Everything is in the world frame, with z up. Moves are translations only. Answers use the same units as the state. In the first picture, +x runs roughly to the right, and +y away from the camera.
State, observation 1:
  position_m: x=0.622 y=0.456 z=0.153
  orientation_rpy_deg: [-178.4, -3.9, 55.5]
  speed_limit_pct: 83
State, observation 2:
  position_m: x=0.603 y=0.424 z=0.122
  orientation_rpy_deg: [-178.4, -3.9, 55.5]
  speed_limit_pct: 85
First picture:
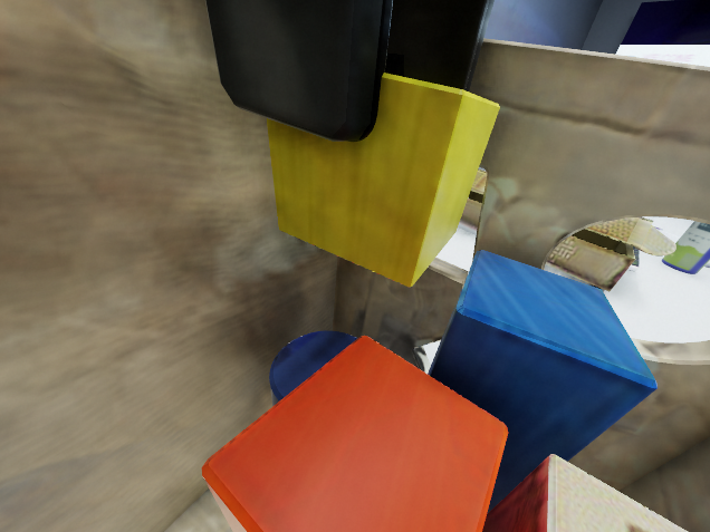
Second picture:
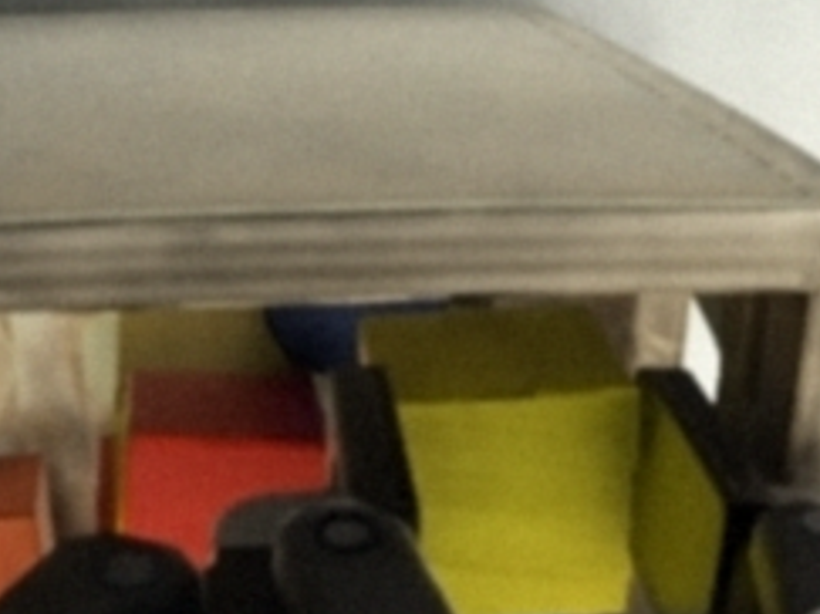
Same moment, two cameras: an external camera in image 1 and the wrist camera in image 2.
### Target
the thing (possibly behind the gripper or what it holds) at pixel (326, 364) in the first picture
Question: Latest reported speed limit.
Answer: 85%
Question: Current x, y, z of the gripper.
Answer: x=0.603 y=0.424 z=0.122
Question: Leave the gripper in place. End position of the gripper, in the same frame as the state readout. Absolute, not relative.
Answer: x=0.603 y=0.424 z=0.122
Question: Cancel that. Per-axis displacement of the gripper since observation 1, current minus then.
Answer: x=-0.019 y=-0.032 z=-0.031
